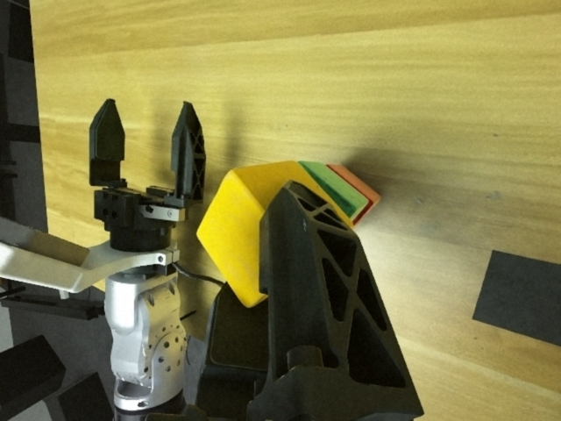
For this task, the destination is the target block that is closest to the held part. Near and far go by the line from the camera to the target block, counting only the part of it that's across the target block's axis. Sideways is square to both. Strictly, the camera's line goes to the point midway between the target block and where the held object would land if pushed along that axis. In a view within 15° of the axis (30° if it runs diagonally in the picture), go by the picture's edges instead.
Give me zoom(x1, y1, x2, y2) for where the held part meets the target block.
zoom(170, 130, 400, 360)
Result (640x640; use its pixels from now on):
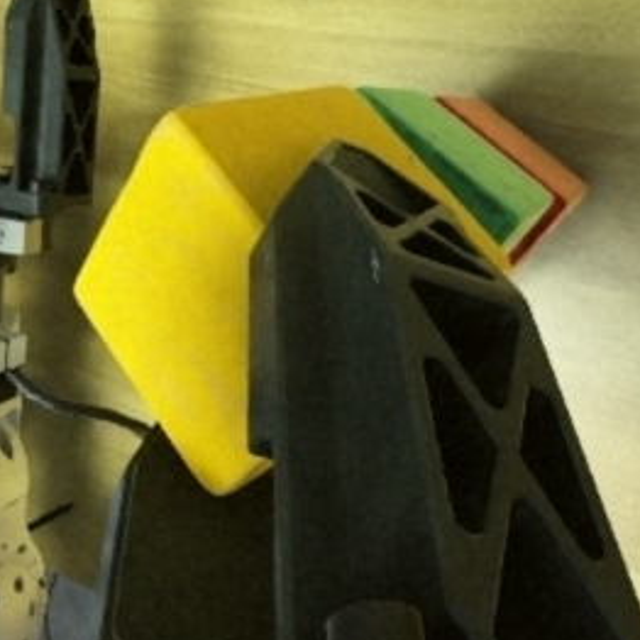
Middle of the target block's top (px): (370, 231)
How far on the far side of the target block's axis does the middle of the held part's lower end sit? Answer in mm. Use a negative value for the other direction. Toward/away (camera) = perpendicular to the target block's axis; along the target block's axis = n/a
-3.8
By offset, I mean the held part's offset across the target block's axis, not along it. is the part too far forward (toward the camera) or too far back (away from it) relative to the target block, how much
too far forward, 3.8 mm
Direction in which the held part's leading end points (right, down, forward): [0.63, -0.22, 0.74]
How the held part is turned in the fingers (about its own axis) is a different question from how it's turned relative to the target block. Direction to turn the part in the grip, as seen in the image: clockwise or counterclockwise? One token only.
counterclockwise
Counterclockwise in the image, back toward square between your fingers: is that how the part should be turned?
Yes
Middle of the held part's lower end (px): (362, 245)
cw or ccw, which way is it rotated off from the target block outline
cw
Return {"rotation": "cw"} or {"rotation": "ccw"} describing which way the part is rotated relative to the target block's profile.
{"rotation": "cw"}
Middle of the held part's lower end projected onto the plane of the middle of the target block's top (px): (391, 233)
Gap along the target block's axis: 13.8 mm
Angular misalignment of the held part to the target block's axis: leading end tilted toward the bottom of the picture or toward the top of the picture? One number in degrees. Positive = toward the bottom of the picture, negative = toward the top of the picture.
-1
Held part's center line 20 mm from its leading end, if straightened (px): (310, 266)
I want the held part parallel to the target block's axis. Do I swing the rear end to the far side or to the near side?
Near side
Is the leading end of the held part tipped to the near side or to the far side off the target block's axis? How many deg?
14 deg to the near side
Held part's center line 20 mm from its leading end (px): (287, 277)
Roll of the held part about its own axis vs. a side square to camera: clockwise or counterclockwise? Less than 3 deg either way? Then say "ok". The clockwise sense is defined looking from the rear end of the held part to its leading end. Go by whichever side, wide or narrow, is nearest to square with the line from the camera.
Counterclockwise
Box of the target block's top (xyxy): [244, 81, 522, 376]
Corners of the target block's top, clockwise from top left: (352, 81), (522, 220), (388, 376), (244, 240)
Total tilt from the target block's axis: 14 deg
